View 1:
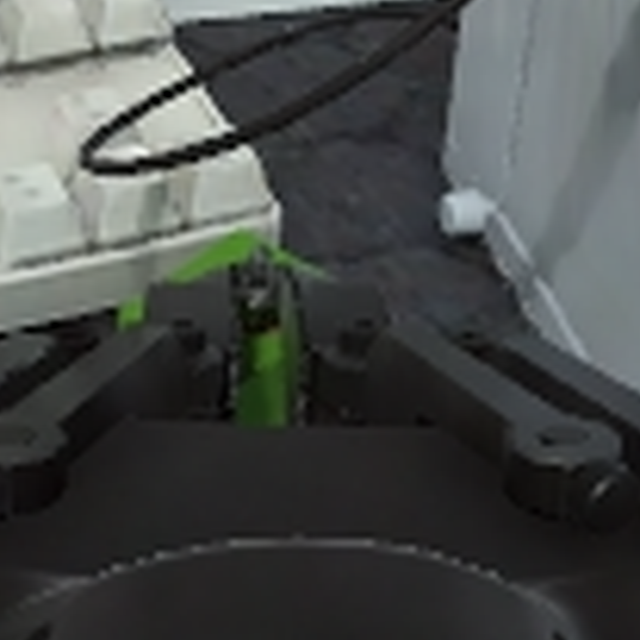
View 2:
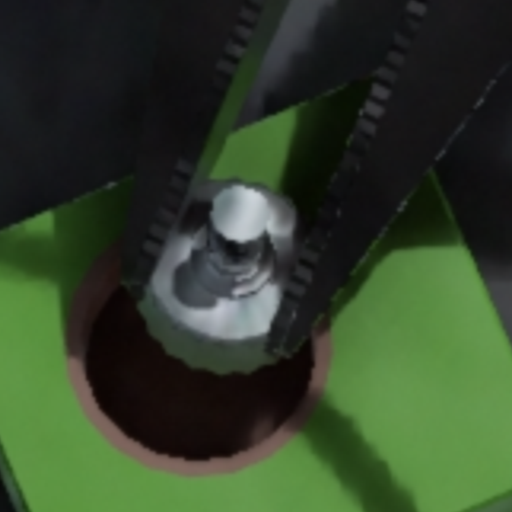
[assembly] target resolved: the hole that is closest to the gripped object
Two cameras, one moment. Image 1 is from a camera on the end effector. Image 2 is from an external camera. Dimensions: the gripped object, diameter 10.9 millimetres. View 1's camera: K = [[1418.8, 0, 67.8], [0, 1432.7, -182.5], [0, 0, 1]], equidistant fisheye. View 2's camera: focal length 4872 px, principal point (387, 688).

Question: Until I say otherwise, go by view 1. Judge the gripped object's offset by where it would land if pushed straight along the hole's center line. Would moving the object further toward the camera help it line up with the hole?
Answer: No
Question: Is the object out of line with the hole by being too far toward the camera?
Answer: Yes
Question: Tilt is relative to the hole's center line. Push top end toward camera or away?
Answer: away
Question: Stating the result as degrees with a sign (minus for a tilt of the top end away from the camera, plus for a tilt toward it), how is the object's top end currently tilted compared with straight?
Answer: +11°
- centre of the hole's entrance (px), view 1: (257, 302)
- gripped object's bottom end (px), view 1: (256, 300)
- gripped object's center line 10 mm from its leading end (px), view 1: (259, 263)
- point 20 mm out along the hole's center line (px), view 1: (263, 211)
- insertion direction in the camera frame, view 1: [0.03, 0.92, 0.39]
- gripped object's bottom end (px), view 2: (225, 292)
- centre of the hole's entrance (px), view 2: (198, 343)
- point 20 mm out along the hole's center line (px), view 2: (195, 278)
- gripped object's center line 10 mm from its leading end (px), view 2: (237, 231)
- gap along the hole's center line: 3.2 mm
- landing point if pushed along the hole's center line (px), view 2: (225, 302)
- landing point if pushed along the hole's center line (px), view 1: (255, 314)
